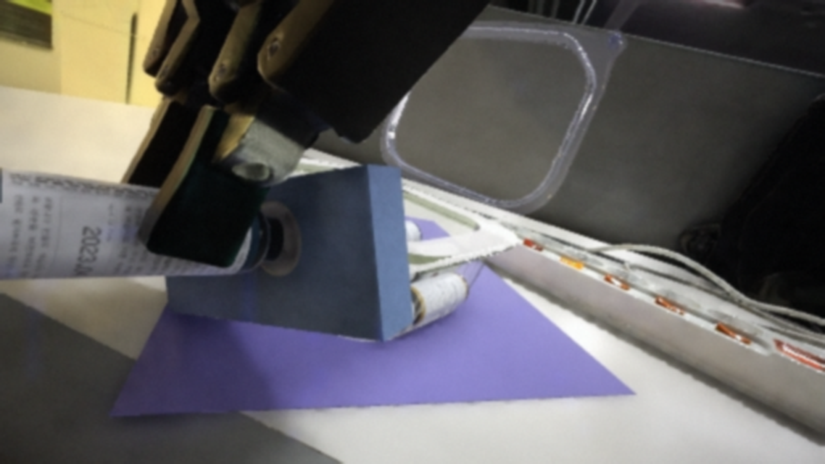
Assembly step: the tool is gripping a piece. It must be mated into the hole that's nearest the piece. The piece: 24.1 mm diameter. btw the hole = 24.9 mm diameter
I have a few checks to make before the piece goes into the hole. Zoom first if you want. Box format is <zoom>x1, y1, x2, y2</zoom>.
<zoom>0, 0, 410, 410</zoom>
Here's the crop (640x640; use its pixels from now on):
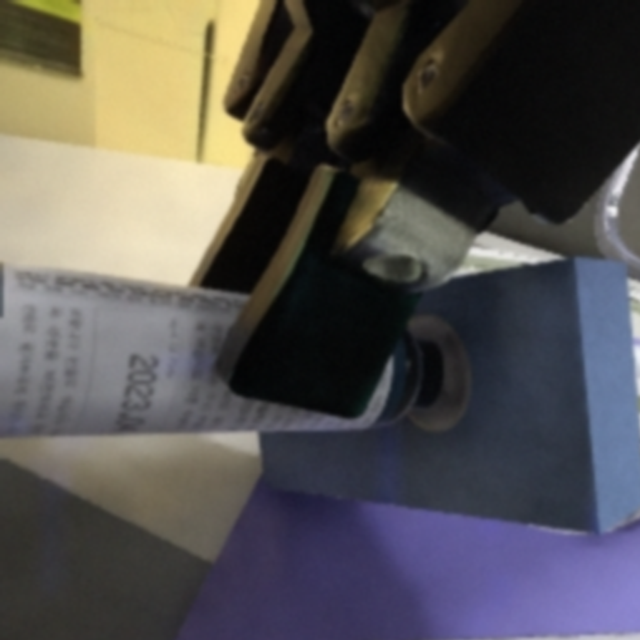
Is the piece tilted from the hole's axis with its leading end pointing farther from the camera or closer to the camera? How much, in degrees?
closer, 6°
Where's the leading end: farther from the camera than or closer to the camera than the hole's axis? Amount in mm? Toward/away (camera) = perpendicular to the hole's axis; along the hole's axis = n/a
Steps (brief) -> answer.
Leading end at (423,373), hole at (429,373)
Gap along the axis ≈ 3.0 mm
Pushed straight in, it lands at (434,372)
Its miss has a component of 5.6 px closer to the camera
Scale that way ≈ 2.91 px/mm
Offset = 5.6 / 2.91 = 1.9 mm
=> closer, 1.9 mm
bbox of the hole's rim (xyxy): [394, 320, 467, 426]
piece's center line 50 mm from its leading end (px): (125,356)
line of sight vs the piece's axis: 59°
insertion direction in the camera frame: [0.49, -0.10, 0.87]
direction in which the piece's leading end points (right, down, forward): [0.60, 0.07, 0.80]
